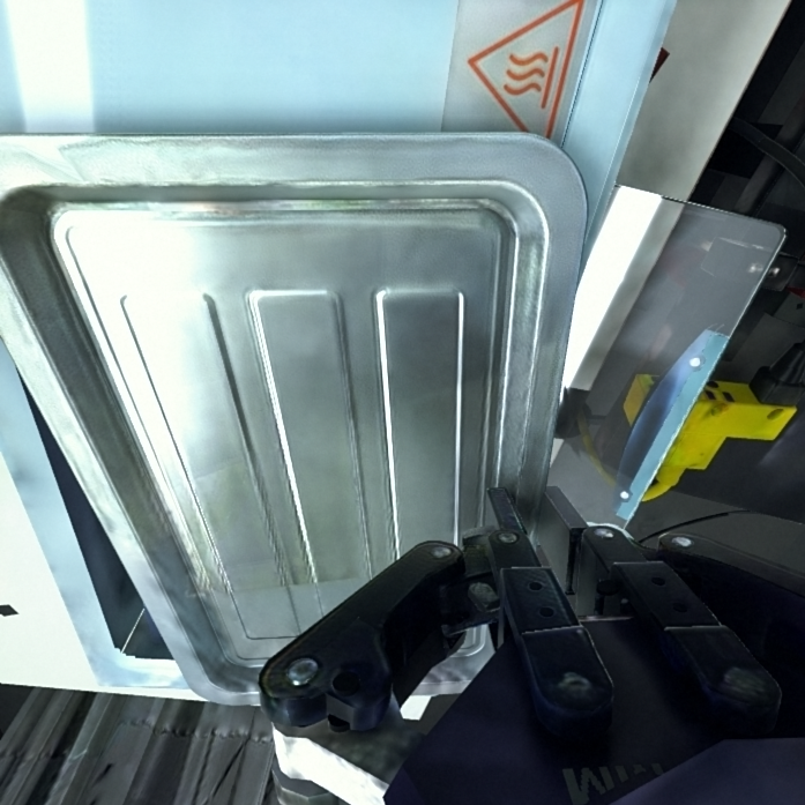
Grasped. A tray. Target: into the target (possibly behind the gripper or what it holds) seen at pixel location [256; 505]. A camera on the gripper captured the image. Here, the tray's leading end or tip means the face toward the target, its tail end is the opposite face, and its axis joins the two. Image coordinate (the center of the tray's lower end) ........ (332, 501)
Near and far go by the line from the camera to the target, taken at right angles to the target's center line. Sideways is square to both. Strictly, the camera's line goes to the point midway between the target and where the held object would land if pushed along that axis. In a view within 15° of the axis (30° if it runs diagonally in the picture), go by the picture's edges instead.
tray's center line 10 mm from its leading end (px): (328, 520)
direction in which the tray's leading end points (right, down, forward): [-0.06, -0.56, 0.82]
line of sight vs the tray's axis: 42 degrees
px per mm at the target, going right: 2.8
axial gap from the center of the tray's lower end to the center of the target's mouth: 5.6 mm
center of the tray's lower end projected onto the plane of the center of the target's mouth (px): (334, 491)
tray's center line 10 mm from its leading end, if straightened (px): (328, 520)
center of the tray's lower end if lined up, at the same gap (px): (252, 515)
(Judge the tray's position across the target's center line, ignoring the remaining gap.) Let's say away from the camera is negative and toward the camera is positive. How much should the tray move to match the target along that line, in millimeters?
-16.8 mm
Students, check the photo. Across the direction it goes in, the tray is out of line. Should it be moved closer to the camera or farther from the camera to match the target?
Farther
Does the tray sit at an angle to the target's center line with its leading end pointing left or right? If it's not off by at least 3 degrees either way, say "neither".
neither
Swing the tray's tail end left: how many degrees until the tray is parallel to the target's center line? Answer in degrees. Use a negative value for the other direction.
0
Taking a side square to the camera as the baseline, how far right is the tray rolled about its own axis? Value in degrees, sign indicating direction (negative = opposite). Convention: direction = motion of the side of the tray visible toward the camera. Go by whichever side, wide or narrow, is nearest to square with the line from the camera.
-15
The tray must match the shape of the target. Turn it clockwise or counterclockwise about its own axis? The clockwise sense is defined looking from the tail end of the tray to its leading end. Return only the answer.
clockwise
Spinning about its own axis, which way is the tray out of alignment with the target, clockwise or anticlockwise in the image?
It's out anticlockwise.
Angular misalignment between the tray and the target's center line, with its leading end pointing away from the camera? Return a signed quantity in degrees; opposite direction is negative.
1
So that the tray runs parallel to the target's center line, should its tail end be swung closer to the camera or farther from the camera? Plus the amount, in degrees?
1 degree farther
